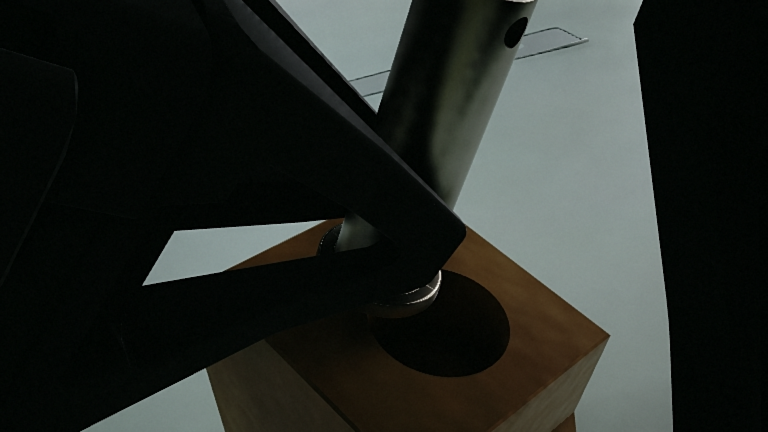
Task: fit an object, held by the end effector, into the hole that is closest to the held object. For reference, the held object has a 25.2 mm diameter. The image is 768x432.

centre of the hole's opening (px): (439, 319)
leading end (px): (376, 273)
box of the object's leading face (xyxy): [314, 232, 437, 319]
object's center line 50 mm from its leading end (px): (455, 52)
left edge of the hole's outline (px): (368, 302)
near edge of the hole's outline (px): (428, 374)
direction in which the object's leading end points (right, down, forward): [-0.26, 0.77, 0.59]
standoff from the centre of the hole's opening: 4.6 mm
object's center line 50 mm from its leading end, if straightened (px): (419, 54)
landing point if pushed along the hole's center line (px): (373, 289)
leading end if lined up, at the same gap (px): (443, 303)
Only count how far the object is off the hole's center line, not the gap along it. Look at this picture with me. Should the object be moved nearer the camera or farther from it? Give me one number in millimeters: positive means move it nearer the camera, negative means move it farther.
+3.7 mm
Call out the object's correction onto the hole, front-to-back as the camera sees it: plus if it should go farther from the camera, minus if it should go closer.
-3.7 mm
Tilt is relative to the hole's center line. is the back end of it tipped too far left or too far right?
right
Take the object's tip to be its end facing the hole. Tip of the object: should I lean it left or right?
Right.
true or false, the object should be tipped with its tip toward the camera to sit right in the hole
false
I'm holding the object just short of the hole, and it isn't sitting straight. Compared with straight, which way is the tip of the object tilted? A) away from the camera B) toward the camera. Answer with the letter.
B
